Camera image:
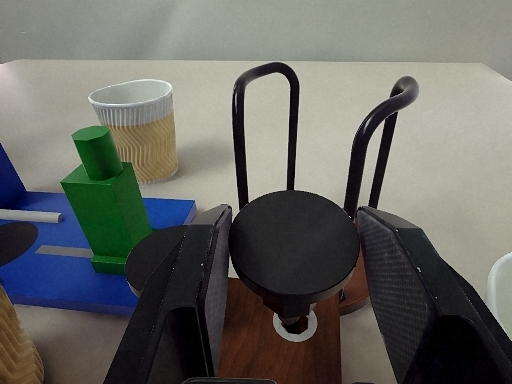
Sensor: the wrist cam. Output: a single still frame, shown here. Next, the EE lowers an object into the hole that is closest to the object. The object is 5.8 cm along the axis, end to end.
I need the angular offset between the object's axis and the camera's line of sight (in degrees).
24 degrees
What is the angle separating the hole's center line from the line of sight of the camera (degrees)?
33 degrees
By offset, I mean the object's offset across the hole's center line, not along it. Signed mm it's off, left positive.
2.9 mm
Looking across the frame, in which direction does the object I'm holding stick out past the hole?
To the left.
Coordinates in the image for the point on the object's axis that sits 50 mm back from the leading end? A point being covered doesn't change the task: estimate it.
(292, 249)
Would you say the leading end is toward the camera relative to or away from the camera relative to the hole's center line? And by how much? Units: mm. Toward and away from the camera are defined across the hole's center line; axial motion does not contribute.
Toward, 2.8 mm
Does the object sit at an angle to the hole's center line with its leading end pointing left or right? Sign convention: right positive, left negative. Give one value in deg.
-1
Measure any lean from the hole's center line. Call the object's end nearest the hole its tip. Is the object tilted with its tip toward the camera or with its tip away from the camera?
It's tilted 10° with its tip away from the camera.
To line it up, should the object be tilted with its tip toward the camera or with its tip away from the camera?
Tilt it 10° with its tip toward the camera.
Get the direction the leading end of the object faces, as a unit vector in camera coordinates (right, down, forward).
[0.05, 0.71, 0.70]
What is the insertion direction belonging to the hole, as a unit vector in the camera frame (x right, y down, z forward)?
[0.04, 0.82, 0.57]
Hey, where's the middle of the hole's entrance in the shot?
(295, 320)
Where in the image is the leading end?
(288, 316)
